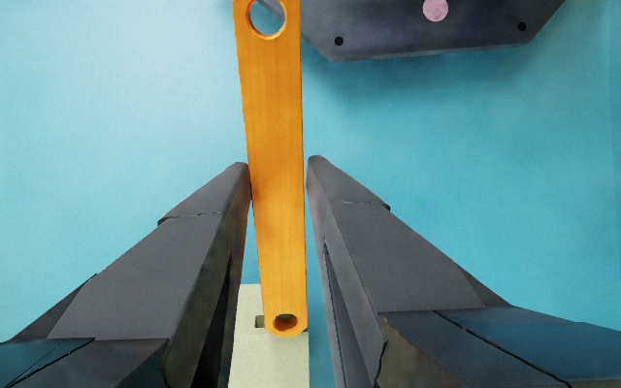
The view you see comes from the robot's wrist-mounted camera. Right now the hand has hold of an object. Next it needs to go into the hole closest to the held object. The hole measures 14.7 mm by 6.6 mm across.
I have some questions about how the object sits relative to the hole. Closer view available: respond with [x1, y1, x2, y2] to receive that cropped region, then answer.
[190, 198, 380, 388]
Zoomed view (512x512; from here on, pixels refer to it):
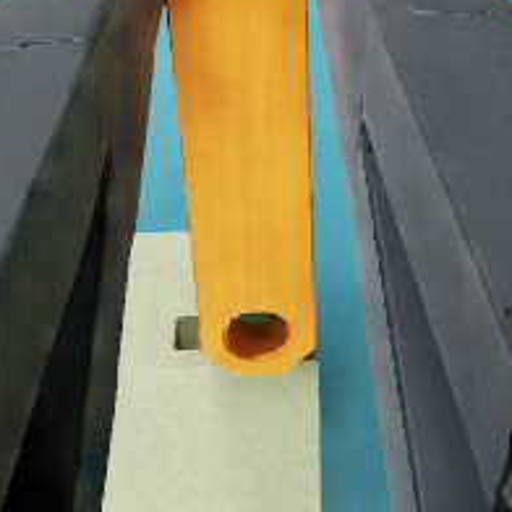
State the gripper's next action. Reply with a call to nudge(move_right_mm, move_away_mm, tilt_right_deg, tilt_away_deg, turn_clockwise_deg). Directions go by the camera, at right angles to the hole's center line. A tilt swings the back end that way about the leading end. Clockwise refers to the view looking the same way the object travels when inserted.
nudge(-3.9, 7.8, 1, 7, 0)
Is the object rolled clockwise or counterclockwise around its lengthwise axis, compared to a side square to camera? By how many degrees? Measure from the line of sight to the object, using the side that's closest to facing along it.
Clockwise, 3 degrees
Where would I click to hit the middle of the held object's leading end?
[260, 356]
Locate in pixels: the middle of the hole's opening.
[229, 330]
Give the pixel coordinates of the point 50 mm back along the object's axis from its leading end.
[239, 17]
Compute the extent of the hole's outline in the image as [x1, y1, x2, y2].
[172, 311, 283, 350]
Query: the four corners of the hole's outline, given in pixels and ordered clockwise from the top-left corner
[176, 316], [282, 311], [283, 345], [172, 350]
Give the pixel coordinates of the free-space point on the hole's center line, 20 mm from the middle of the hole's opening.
[222, 204]
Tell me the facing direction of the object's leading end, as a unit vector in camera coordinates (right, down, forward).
[0.01, 0.88, 0.48]
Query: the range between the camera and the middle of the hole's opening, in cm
14.1 cm
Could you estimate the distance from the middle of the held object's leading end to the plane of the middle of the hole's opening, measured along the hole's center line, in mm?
2.1 mm
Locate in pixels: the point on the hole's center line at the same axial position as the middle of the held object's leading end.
[228, 317]
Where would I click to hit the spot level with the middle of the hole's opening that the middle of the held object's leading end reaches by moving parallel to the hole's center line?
[260, 370]
